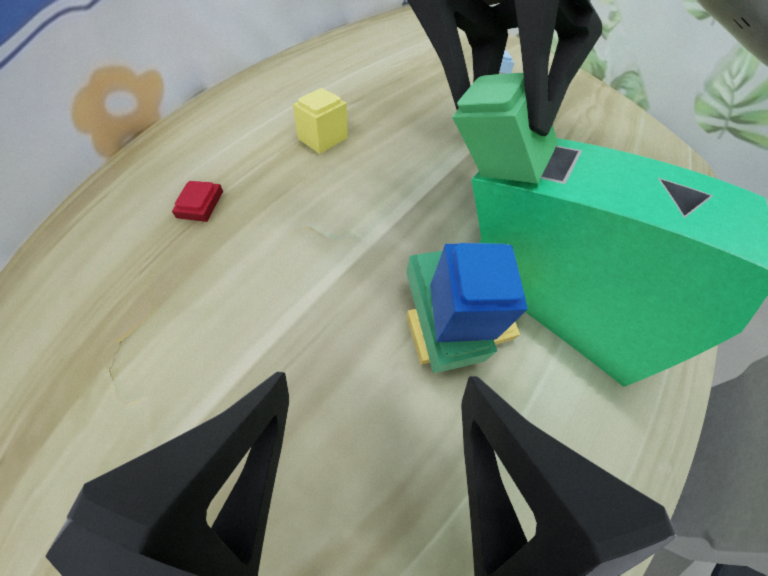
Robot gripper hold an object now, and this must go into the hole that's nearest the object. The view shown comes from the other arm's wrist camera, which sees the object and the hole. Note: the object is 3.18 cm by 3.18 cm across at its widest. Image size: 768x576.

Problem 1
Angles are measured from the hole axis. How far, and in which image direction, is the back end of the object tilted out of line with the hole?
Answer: 11° to the left

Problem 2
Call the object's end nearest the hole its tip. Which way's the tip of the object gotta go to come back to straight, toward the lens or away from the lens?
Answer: Toward

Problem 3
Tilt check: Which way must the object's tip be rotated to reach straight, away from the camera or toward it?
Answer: The tip must be rotated 8° toward the camera.

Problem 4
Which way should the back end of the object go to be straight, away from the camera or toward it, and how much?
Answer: Away from the camera, 8 degrees.

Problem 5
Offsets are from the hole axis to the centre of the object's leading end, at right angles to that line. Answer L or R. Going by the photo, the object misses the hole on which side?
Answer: L

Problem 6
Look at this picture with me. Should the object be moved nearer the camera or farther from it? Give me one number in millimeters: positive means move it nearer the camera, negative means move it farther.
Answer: -9 mm
